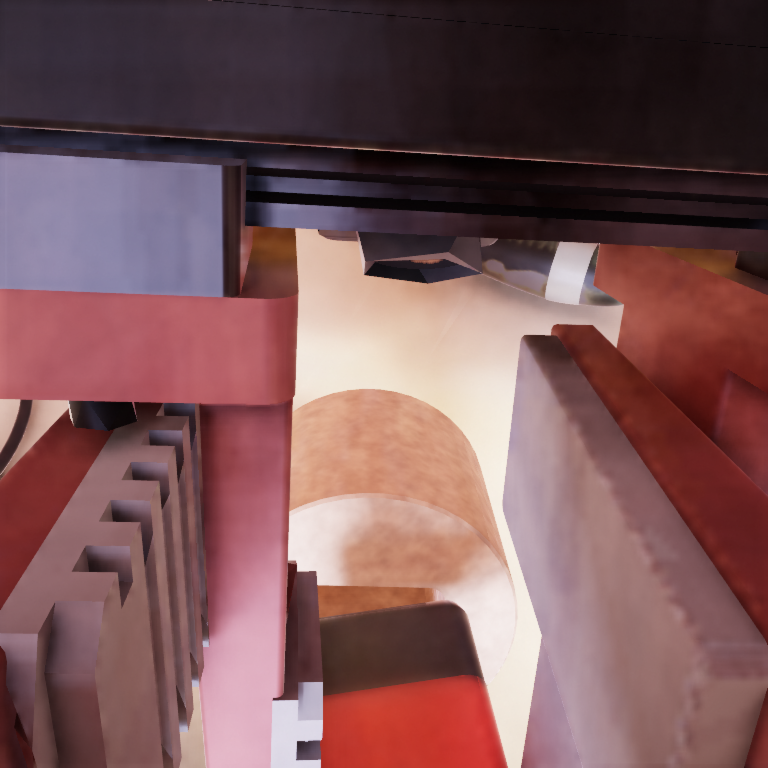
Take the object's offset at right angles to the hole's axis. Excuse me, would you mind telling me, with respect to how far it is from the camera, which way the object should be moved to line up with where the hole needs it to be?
Farther from the camera

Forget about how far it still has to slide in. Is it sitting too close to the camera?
Yes

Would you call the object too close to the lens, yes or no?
Yes

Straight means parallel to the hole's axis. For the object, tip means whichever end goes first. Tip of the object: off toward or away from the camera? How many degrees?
Toward, 4.8°

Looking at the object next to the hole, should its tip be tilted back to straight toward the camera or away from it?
Its tip should be tilted back away from the camera.

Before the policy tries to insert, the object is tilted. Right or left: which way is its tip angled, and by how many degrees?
Left, 4.1 degrees

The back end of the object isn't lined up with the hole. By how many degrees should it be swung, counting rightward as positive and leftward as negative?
-4.1°

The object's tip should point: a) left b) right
b

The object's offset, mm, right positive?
2 mm

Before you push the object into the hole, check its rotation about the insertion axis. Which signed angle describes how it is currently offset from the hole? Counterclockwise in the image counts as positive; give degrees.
+8.7°
